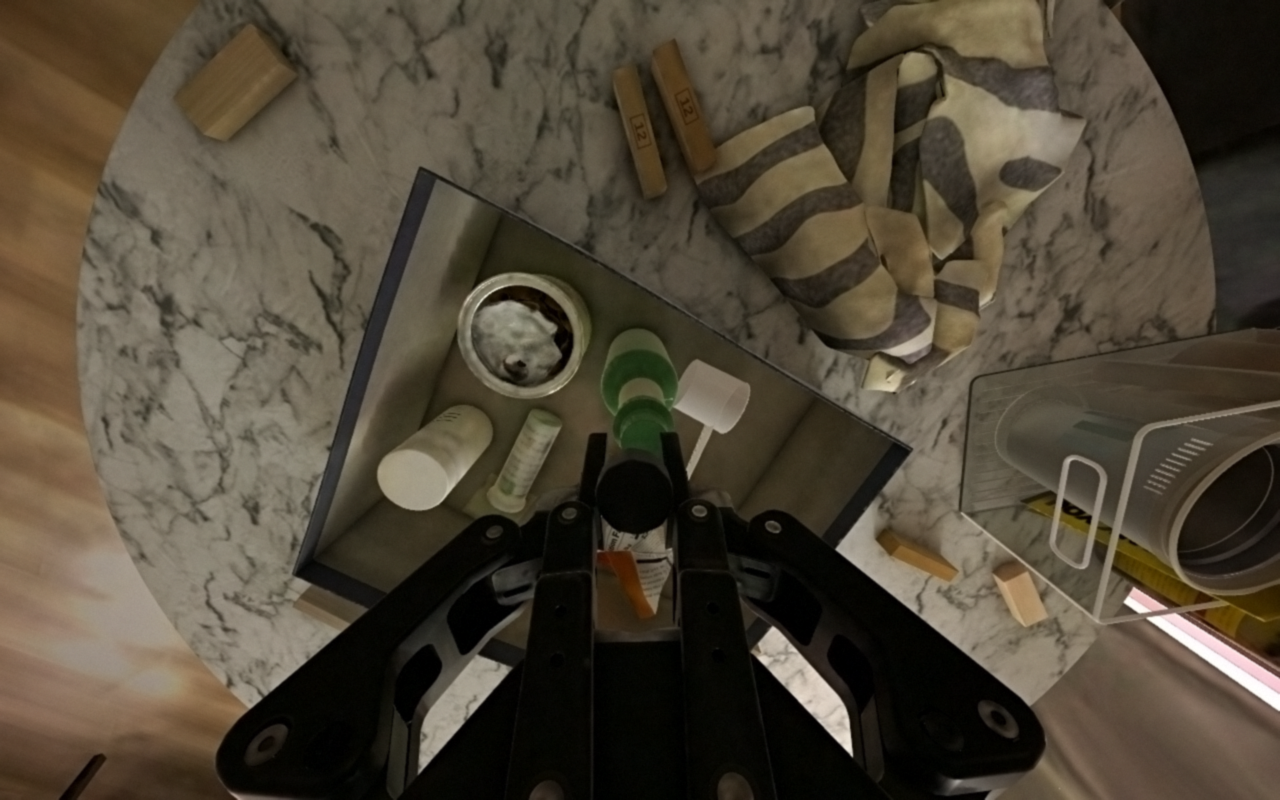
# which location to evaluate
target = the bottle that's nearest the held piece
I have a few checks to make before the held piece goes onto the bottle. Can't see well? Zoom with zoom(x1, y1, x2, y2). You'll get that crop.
zoom(530, 390, 710, 570)
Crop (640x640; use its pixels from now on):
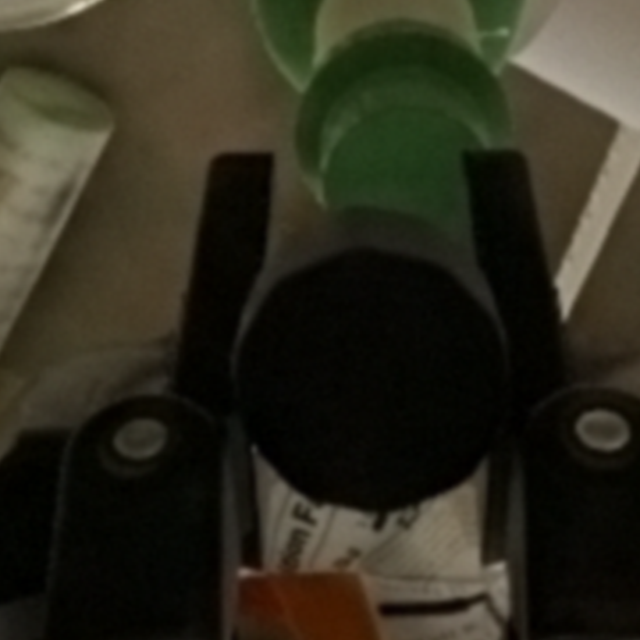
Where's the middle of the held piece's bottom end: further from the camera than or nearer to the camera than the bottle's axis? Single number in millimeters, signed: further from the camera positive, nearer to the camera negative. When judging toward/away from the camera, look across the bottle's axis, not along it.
-3.4
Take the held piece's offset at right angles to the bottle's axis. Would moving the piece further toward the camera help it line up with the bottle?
No
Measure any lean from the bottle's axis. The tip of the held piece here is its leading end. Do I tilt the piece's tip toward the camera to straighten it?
Yes.
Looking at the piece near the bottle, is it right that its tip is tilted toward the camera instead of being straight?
No
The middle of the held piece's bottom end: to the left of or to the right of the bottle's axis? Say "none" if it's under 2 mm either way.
left
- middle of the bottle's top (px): [408, 187]
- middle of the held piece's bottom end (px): [370, 325]
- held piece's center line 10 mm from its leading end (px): [370, 366]
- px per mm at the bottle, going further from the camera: 7.9
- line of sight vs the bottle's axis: 24°
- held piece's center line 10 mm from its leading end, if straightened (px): [371, 386]
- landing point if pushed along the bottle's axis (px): [367, 163]
